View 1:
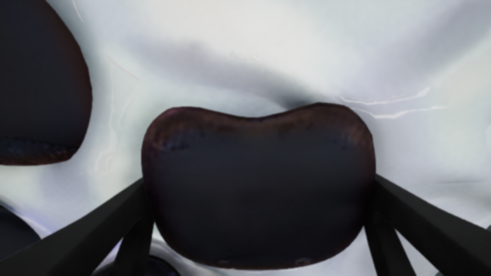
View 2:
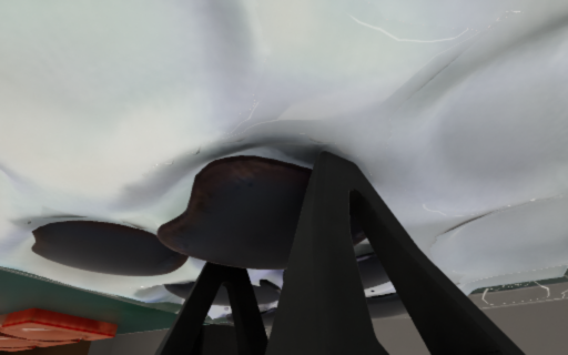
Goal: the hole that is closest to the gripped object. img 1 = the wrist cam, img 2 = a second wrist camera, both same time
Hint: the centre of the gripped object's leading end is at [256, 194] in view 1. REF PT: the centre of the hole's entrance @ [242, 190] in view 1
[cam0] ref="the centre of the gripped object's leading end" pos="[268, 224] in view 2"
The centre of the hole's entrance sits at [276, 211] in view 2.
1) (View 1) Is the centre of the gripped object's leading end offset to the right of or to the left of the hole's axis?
Right

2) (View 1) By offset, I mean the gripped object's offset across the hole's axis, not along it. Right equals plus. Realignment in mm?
-5.1 mm

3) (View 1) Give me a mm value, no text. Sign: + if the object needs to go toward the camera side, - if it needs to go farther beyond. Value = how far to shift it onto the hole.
-8.2

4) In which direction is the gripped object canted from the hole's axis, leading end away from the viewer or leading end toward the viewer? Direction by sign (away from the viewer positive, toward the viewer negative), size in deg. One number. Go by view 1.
-1
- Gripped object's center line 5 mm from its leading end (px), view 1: [256, 204]
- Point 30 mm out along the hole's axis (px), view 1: [237, 254]
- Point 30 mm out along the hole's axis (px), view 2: [277, 282]
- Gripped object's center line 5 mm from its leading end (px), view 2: [268, 236]
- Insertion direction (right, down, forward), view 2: [-0.02, -0.82, 0.57]
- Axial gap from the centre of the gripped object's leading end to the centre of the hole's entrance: 10.7 mm
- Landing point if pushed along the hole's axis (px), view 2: [268, 201]
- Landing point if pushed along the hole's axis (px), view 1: [256, 174]

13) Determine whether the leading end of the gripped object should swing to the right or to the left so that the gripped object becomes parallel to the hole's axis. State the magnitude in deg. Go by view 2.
Right, 2 degrees

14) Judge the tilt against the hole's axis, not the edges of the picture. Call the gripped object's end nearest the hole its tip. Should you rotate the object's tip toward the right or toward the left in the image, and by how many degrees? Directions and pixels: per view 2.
Toward the right, 2°
